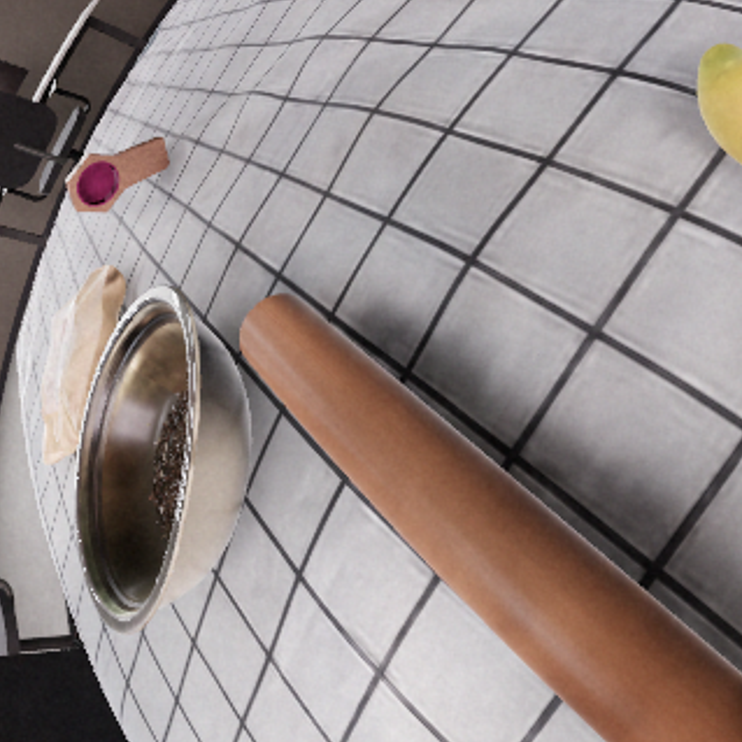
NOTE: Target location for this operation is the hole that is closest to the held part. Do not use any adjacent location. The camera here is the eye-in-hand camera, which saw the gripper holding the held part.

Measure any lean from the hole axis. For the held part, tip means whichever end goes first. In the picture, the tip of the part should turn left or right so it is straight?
left
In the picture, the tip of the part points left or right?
right
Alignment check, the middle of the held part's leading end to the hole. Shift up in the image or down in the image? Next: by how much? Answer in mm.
Up, 25.9 mm
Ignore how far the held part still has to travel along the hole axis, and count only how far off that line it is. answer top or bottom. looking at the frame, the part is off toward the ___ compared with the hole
bottom
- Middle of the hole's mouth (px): (98, 183)
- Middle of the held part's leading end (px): (275, 330)
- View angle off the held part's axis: 33 degrees
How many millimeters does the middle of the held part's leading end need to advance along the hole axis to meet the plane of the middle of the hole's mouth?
Hard to tell from nearly end-on: probably 248 to 294 mm. A side view would settle it.
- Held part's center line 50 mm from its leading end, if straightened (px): (354, 390)
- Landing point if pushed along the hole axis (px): (118, 211)
